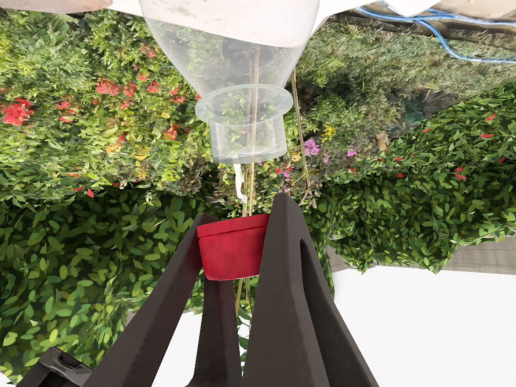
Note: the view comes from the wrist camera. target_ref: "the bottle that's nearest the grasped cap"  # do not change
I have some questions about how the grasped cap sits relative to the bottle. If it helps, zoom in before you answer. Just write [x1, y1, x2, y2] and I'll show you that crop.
[140, 90, 350, 300]
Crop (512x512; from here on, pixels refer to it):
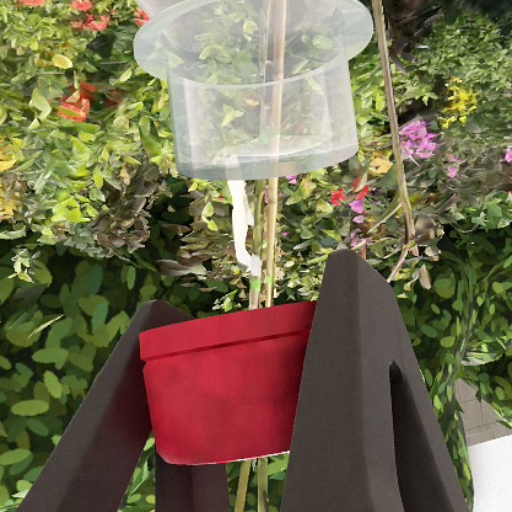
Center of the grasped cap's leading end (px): x=249, y=316
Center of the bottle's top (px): x=267, y=160
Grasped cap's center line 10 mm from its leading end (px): x=260, y=385
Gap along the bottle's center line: 20.7 mm
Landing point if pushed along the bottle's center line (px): x=233, y=176
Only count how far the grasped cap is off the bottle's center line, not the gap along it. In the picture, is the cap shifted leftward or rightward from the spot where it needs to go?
It's shifted leftward.
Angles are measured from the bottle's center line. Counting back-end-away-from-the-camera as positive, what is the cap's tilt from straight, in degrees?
-2 degrees
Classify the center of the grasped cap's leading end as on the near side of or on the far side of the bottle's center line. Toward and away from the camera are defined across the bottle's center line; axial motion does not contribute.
Far side
